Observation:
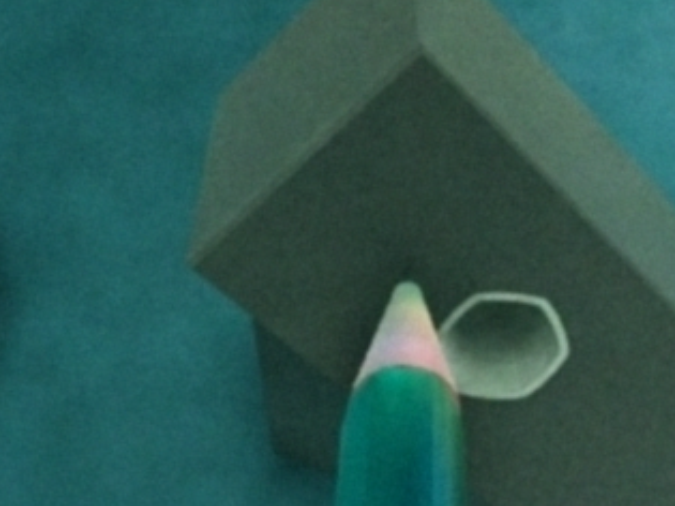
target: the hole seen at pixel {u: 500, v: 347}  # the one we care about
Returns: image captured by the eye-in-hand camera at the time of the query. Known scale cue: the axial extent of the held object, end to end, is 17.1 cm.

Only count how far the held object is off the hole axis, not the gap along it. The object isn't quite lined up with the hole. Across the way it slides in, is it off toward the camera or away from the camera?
toward

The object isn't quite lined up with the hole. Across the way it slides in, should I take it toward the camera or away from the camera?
away

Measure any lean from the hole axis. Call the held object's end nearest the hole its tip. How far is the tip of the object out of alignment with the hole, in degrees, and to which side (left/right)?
3 degrees, right

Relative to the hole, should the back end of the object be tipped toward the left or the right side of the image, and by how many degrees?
Toward the right side, 3 degrees

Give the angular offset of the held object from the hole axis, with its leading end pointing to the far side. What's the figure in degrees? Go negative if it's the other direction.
-1

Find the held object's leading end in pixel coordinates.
(408, 268)

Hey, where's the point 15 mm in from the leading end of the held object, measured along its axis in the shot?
(403, 403)

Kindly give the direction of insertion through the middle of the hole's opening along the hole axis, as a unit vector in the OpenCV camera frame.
[-0.02, -0.66, 0.75]

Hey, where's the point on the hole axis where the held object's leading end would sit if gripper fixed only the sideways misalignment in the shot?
(502, 356)

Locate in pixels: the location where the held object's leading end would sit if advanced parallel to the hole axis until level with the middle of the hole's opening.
(407, 260)

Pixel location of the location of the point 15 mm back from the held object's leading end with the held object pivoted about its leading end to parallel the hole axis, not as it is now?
(417, 399)
